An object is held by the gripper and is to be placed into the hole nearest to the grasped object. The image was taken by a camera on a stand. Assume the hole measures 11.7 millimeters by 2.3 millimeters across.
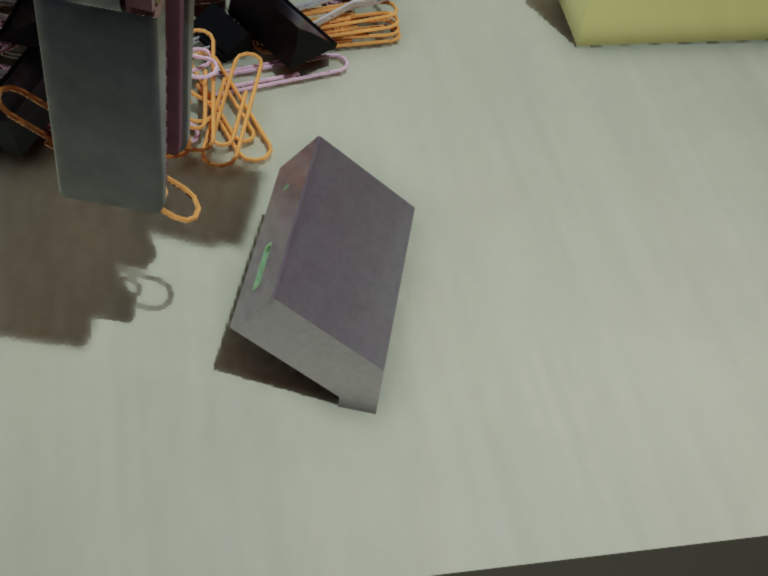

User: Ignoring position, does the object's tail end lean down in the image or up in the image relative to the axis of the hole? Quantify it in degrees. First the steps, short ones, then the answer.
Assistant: Leading end at (199, 214)
30 mm back along its center line: (73, 139)
If it were straight, that would be at (78, 132)
The difference has a component of 8.9 px down in the image
At about 4.94 px/mm, that's 8.9 / 4.94 = 1.8 mm
Its tail end leans asin(1.8 / 30) = 3° that way, so its leading end points up in the image
Answer: 3 degrees down
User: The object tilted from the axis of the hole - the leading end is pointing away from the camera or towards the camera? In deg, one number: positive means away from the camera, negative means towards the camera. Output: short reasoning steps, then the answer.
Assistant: Leading end at (199, 214)
30 mm back along its center line: (73, 139)
If it were straight, that would be at (78, 132)
The difference has a component of 1.2 px away from the camera
At about 0.68 px/mm, that's 1.2 / 0.68 = 1.8 mm
Its tail end leans asin(1.8 / 30) = 3° that way, so its leading end points towards the camera
Answer: -3
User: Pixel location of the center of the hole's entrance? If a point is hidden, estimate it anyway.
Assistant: (262, 265)
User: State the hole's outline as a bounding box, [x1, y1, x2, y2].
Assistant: [253, 244, 271, 287]
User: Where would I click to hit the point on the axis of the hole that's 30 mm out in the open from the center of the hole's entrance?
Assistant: (149, 189)
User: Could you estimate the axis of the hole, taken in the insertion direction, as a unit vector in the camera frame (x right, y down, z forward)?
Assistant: [0.74, 0.52, 0.42]
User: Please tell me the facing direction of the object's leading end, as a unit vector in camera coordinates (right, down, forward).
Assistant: [0.79, 0.48, 0.37]
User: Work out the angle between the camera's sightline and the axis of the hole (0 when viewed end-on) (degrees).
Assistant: 71
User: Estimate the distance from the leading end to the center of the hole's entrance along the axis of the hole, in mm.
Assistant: 18.3
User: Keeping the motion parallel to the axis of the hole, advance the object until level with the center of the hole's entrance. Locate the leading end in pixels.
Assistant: (266, 260)
